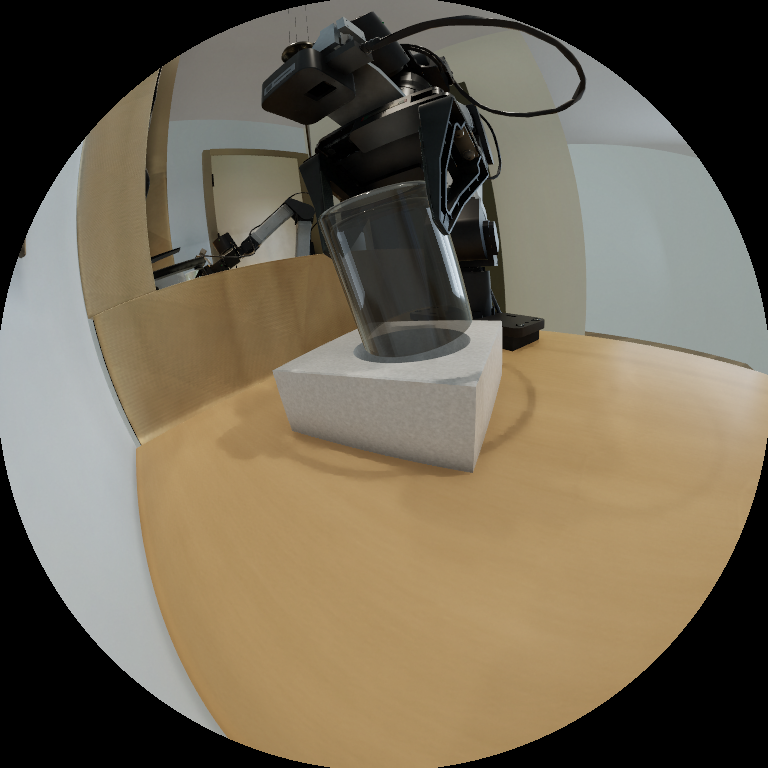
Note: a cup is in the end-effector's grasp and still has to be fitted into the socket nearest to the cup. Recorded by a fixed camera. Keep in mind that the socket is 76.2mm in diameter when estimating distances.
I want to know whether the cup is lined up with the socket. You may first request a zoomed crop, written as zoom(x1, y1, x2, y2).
zoom(310, 190, 560, 440)
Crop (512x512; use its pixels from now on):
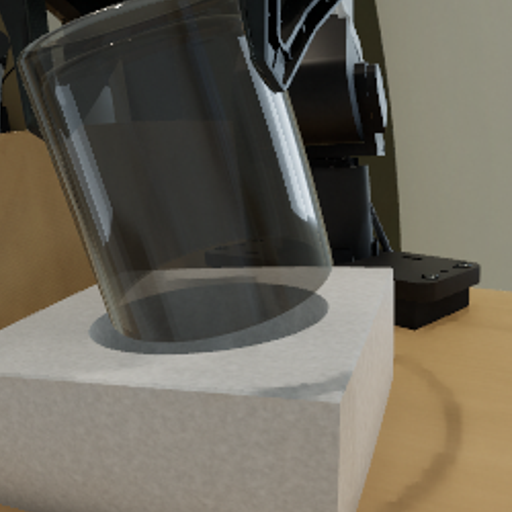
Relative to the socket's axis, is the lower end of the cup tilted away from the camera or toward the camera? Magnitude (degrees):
10° away
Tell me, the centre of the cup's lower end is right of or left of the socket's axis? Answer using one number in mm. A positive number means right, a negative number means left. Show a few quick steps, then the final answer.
Lower end at (218, 280), socket at (207, 311)
Gap along the axis ≈ 9.4 mm
Pushed straight in, it lands at (222, 309)
Its miss has a component of 14.4 px right
Scale that way ≈ 3.14 px/mm
Offset = 14.4 / 3.14 = 4.6 mm
Answer: 4.6
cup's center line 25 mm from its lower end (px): (196, 206)
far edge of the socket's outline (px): (206, 285)
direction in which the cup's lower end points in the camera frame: [0.32, 0.79, 0.53]
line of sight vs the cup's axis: 68°
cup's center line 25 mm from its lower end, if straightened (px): (209, 201)
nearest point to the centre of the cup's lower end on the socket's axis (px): (204, 283)
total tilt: 14°
